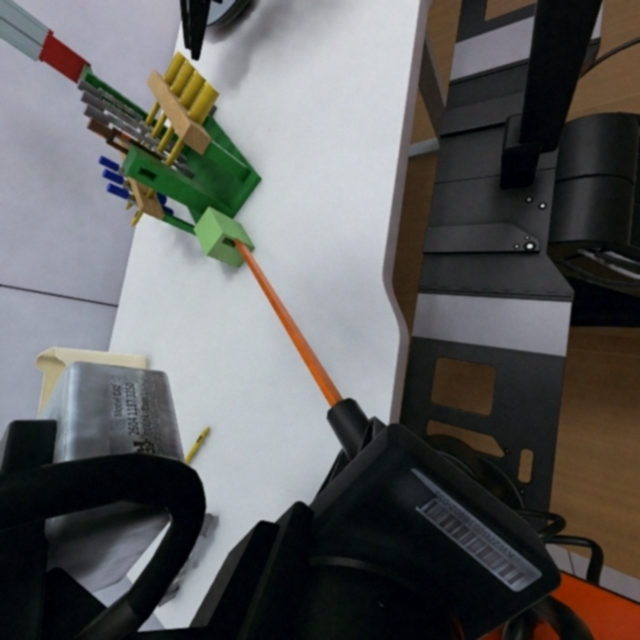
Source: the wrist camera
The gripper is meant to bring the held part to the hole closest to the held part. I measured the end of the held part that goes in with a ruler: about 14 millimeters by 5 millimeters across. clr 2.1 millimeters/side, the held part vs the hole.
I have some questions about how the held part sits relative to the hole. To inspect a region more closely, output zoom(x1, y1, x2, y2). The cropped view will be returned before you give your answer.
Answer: zoom(200, 210, 300, 310)
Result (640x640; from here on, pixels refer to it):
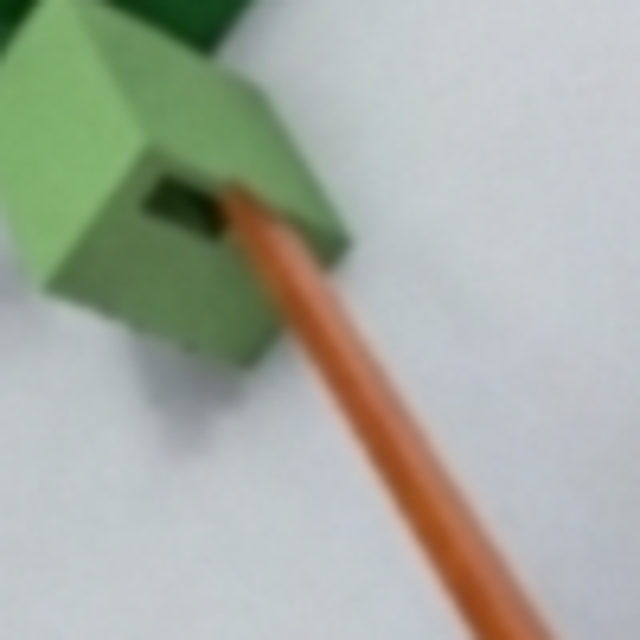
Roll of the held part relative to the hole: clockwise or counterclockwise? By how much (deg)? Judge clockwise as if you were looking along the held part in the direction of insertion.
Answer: 8 degrees clockwise
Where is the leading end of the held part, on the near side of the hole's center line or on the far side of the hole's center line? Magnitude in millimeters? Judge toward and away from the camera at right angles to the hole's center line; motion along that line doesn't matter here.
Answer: 0.7 mm to the near side
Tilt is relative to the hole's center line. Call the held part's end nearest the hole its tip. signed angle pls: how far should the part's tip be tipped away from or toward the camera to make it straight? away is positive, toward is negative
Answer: -14°
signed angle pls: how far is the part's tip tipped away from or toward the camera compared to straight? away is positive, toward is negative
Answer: +14°
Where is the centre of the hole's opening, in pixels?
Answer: (190, 208)
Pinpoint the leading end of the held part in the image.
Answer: (239, 186)
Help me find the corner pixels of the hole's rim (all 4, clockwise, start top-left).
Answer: (164, 171), (242, 208), (215, 244), (136, 209)
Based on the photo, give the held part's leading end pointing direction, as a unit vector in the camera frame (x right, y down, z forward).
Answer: [-0.44, -0.60, 0.67]
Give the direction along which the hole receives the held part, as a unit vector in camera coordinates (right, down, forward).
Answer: [-0.48, -0.73, 0.48]
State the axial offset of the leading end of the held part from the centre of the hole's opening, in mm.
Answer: 1.4
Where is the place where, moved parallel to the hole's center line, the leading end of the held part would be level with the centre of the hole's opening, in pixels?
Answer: (237, 182)
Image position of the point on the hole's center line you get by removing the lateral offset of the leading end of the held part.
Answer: (192, 213)
